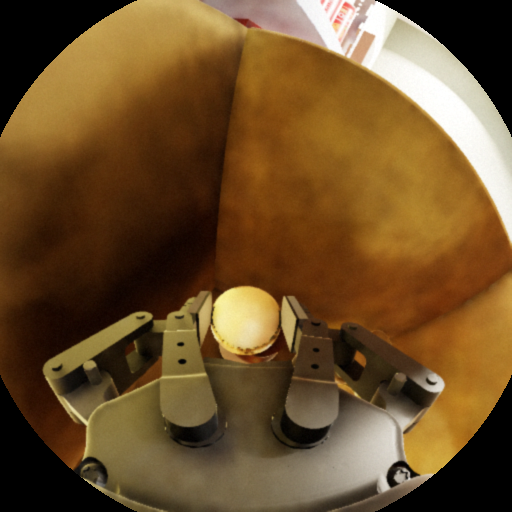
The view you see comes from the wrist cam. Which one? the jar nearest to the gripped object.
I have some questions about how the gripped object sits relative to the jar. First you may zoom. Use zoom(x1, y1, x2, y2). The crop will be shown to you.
zoom(160, 240, 340, 420)
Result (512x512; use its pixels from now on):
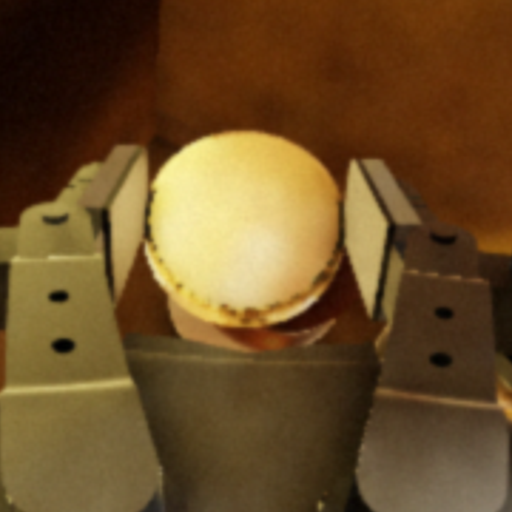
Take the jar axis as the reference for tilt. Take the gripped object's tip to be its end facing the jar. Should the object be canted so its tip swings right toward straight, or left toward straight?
Left
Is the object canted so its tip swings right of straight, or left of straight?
Right
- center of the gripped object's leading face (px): x=244, y=231
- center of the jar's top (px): x=297, y=251
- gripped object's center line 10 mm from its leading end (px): x=245, y=216
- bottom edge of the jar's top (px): x=299, y=327
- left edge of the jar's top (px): x=221, y=243
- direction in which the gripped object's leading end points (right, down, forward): [-0.08, 0.65, 0.76]
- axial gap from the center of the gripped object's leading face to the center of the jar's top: 8.4 mm
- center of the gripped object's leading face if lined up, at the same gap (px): x=309, y=242
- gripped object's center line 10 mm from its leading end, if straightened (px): x=255, y=218
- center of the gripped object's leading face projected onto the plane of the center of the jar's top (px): x=235, y=241
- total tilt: 13.7°
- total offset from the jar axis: 17.9 mm
